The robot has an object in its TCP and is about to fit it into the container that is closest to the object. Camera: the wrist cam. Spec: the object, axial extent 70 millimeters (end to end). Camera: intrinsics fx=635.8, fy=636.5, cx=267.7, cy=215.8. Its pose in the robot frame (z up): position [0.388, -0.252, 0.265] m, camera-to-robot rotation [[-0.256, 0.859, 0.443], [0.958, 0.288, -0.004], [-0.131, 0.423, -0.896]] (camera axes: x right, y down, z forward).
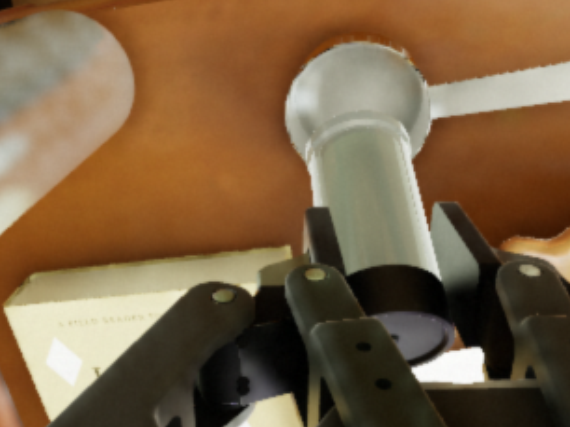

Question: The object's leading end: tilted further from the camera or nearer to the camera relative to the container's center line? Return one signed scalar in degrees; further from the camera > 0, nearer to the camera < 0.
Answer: -25.1
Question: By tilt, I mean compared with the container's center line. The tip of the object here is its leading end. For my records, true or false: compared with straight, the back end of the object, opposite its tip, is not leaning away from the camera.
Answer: False
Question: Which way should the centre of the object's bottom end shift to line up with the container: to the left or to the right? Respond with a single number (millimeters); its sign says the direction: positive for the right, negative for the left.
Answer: 0
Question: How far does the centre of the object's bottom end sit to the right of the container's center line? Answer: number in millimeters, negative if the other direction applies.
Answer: 0
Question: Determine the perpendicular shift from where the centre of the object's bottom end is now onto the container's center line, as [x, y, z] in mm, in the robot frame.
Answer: [-0.2, 0.0, 0.0]
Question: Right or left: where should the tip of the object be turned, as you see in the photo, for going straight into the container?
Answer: right
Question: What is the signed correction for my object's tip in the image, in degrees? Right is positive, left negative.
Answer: 7.8°
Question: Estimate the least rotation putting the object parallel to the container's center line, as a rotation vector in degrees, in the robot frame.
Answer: [15, -21, 0]
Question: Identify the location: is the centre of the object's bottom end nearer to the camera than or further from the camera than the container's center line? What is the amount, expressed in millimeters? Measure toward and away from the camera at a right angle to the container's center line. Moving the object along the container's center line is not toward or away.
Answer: 0 mm
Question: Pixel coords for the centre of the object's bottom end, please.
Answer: x=356, y=149
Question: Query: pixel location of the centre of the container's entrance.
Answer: x=357, y=115
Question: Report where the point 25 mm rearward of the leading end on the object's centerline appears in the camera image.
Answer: x=367, y=208
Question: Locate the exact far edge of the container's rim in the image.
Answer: x=356, y=181
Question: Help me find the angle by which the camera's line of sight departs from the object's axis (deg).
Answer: 44.8
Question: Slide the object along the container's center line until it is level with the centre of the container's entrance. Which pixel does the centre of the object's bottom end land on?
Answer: x=357, y=116
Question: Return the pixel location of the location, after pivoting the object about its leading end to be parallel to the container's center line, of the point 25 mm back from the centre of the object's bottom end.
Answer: x=356, y=178
